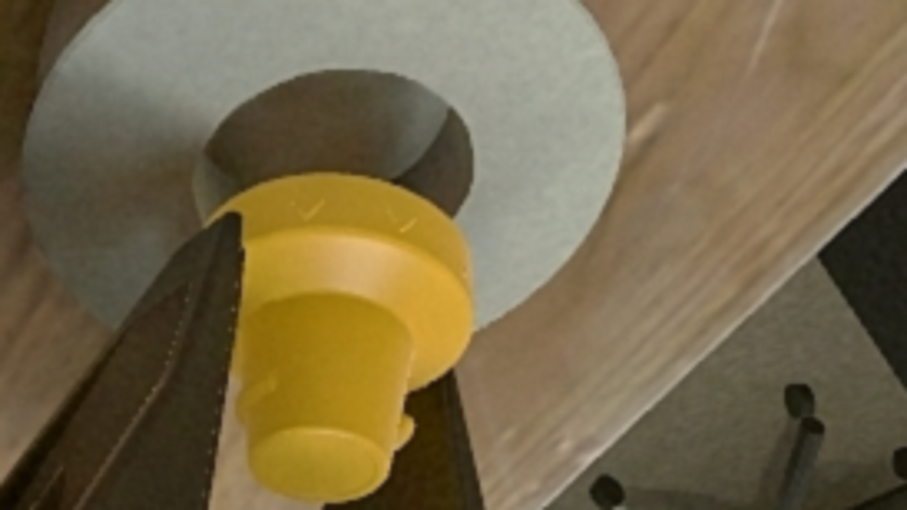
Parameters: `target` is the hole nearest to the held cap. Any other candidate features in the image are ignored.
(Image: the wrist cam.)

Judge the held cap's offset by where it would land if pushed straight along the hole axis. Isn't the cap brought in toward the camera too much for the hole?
No
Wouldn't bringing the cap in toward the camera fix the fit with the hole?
Yes
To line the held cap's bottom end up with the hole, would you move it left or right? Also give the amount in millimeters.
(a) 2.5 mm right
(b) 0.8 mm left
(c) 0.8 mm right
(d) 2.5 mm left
a
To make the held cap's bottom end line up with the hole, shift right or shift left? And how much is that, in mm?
Right, 2.5 mm
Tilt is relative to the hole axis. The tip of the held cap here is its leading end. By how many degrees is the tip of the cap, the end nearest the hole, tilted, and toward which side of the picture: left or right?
10.9° to the right
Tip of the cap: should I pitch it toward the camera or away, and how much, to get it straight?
Away, 3.6°
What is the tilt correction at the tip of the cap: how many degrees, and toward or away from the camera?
3.6° away from the camera
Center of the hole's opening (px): (337, 182)
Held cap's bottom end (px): (333, 267)
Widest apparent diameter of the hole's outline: 282 px
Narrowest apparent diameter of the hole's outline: 208 px
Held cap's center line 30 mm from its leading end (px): (318, 464)
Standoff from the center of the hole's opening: 11.4 mm
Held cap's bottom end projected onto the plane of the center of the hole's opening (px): (325, 212)
